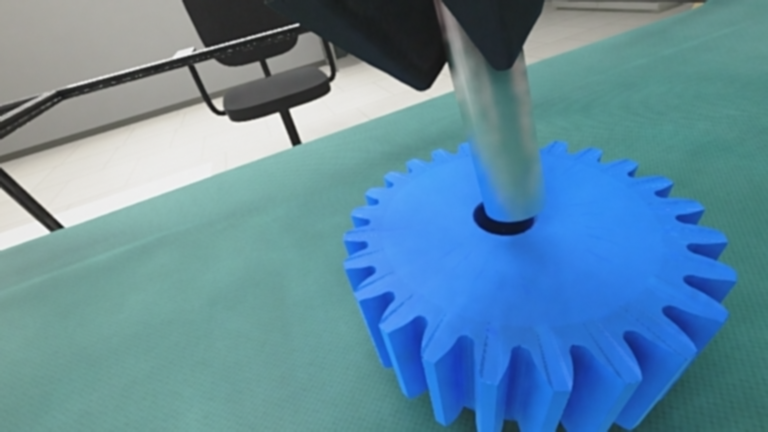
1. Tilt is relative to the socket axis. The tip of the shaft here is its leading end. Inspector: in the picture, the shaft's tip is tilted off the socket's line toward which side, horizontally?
Right
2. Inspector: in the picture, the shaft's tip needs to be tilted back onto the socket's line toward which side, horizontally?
Left
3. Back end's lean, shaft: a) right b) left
b
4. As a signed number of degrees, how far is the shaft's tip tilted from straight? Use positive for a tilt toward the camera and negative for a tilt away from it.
+7°
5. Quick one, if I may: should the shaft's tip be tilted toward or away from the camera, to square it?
Away
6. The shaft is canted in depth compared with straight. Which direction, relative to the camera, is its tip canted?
Toward the camera
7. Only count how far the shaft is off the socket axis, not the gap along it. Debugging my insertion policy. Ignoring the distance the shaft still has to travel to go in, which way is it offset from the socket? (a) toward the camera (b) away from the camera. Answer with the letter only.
a
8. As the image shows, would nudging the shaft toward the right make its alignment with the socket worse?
Yes
